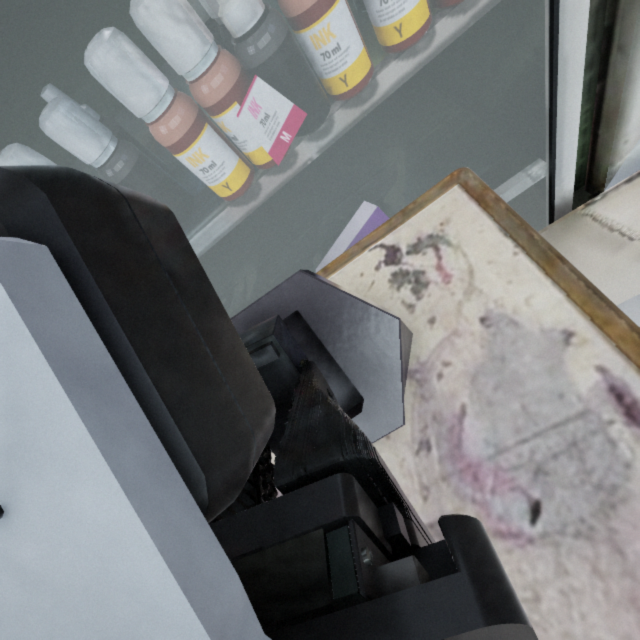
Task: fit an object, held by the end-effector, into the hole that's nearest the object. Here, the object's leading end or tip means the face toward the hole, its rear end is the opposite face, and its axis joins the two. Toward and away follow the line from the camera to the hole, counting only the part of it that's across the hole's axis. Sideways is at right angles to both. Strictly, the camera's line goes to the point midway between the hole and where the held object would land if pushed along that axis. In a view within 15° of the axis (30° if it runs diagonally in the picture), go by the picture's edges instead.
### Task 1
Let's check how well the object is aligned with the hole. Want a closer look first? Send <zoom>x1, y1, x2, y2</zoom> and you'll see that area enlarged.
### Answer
<zoom>190, 260, 450, 520</zoom>
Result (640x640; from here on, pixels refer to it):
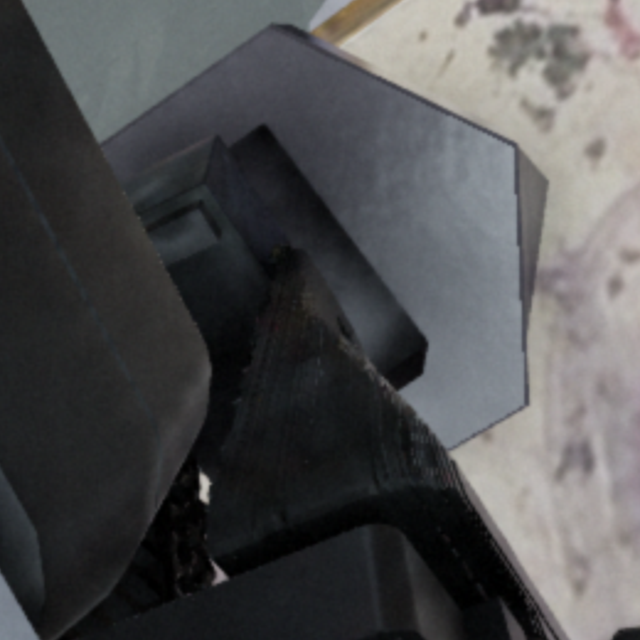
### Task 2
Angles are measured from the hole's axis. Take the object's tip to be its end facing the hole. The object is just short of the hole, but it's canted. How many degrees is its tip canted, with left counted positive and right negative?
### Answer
+12.9°
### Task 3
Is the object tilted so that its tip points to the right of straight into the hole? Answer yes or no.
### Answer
no
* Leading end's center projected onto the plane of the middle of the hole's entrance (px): (242, 277)
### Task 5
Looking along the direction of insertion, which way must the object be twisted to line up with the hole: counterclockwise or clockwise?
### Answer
counterclockwise
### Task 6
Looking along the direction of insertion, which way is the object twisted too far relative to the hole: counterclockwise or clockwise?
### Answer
clockwise
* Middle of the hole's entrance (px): (292, 288)
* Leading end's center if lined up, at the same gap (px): (286, 301)
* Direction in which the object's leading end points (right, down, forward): [-0.01, -0.39, 0.92]
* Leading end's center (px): (233, 290)
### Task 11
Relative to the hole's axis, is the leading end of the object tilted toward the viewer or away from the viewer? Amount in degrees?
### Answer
Toward, 10.0°
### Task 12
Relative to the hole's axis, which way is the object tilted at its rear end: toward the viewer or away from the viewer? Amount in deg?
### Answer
Away, 10.0°
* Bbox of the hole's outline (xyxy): [143, 124, 424, 445]
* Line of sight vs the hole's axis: 18.9°
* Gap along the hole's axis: 0.0084 m
